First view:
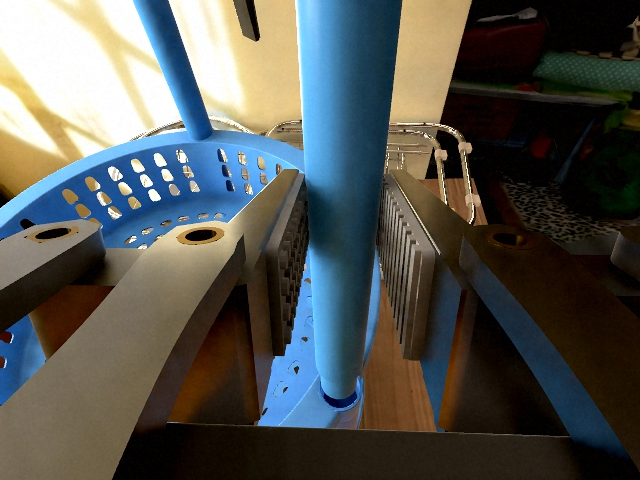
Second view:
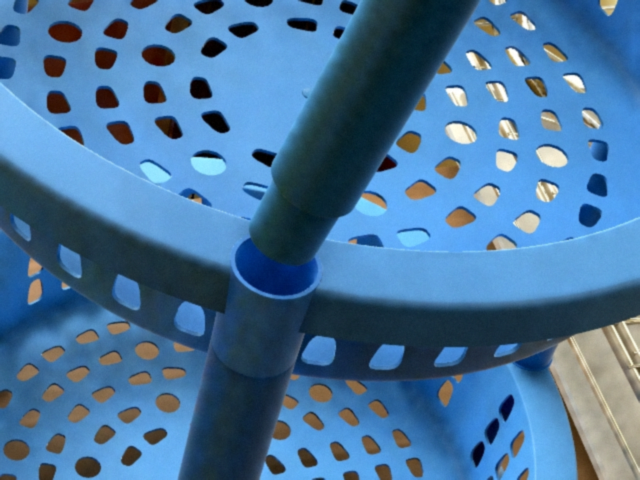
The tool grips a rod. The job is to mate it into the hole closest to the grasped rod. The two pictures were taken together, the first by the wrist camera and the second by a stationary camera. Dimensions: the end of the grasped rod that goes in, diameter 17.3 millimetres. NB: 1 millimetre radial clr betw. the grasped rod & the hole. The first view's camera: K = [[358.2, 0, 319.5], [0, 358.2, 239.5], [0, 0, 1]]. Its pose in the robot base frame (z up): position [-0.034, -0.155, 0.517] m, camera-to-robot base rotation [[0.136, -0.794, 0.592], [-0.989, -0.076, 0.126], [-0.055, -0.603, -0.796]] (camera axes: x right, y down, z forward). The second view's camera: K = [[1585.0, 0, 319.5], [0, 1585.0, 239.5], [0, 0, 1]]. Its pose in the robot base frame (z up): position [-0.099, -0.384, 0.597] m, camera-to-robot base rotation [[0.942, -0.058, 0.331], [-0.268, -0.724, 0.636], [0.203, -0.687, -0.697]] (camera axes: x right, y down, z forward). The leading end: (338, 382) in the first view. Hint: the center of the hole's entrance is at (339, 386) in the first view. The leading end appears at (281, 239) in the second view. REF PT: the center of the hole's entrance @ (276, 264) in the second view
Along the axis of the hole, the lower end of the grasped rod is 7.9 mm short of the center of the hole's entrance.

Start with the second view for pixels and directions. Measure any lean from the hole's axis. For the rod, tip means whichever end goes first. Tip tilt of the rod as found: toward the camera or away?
As found, the tip is tilted 6° toward the camera.
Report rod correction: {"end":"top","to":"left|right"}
{"end":"top","to":"left"}
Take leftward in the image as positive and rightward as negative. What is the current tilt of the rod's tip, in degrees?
12°
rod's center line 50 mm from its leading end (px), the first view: (340, 317)
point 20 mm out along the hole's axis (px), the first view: (339, 374)
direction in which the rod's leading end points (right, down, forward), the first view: [0.02, 0.76, 0.64]
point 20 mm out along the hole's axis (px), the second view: (292, 204)
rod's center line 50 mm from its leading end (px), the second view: (373, 80)
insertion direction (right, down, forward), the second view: [-0.20, 0.69, 0.70]
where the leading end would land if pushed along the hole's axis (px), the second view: (275, 262)
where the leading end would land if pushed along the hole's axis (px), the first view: (339, 387)
